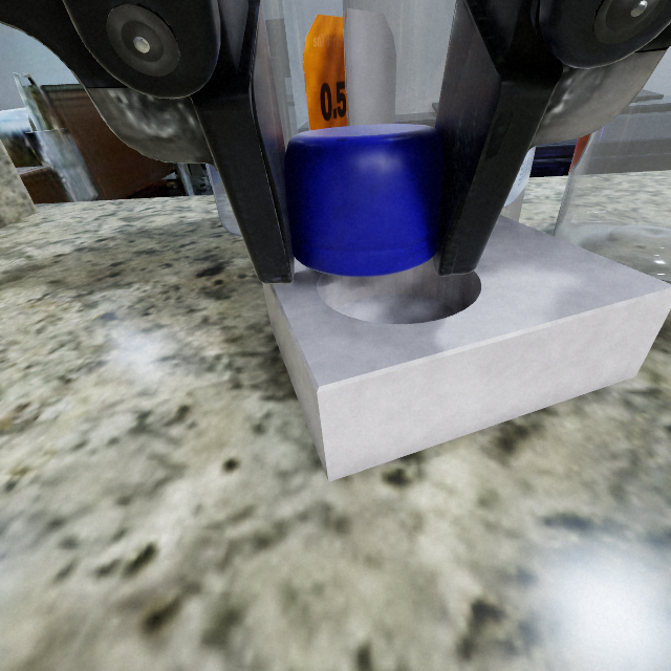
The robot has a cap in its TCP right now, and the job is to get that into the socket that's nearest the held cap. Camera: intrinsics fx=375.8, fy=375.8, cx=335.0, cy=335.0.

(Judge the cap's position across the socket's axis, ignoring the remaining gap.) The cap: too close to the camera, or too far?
Too close
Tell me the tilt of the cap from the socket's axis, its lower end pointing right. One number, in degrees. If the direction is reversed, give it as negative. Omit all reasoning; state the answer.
0
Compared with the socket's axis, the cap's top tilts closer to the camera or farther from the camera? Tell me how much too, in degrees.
3° farther
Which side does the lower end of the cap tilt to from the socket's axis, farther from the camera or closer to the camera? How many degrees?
3° closer
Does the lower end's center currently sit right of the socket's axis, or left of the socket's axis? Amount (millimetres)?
7.0 mm left
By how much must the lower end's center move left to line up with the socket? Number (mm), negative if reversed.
-7.0
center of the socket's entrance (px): (396, 280)
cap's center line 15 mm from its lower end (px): (363, 174)
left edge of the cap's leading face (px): (293, 251)
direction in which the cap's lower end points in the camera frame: [0.05, 0.84, 0.53]
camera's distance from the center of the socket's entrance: 8.8 cm
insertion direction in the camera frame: [0.07, 0.82, 0.57]
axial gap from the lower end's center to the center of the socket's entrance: 8.4 mm
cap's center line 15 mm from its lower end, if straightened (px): (362, 175)
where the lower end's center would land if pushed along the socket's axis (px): (365, 286)
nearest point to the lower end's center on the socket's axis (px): (397, 244)
